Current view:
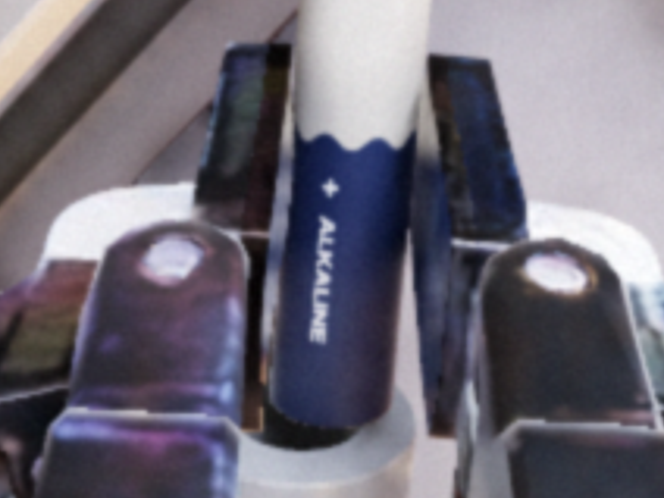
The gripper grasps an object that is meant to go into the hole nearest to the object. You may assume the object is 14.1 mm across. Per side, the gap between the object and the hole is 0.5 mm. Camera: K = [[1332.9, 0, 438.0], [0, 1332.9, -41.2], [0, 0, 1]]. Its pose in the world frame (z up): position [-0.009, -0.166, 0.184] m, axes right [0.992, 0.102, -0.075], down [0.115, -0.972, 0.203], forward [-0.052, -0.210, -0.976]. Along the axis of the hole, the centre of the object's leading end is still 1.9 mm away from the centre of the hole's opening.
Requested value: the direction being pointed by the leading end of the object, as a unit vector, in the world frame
[0.01, -1.00, 0.05]
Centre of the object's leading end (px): [331, 398]
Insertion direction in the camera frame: [-0.10, 0.97, 0.21]
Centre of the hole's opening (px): [298, 412]
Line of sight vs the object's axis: 62 deg
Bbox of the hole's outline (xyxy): [231, 377, 364, 450]
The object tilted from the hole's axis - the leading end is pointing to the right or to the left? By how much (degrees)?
0 deg
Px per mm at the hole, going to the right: 8.8
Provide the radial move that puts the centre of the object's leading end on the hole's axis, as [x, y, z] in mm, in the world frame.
[-3.5, 0.0, 0.7]
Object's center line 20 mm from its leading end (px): [345, 232]
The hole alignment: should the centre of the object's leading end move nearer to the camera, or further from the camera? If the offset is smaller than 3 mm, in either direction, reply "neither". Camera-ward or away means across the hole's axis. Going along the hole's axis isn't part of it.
neither
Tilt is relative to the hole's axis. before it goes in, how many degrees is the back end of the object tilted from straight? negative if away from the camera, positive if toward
-3°
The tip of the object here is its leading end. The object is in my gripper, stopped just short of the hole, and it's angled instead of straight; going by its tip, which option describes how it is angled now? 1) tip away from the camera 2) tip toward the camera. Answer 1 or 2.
2
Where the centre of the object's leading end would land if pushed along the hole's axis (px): [329, 413]
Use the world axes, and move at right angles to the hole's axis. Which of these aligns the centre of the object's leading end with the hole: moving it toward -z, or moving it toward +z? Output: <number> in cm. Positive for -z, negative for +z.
-0.1
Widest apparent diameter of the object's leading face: 124 px
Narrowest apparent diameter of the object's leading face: 61 px
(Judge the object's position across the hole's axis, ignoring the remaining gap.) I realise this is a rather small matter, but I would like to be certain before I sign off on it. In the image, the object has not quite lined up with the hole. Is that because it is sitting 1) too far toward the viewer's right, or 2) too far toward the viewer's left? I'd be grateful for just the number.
1
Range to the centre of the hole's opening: 16.1 cm
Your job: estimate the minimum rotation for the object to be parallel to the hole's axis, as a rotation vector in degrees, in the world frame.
[3, 0, -1]
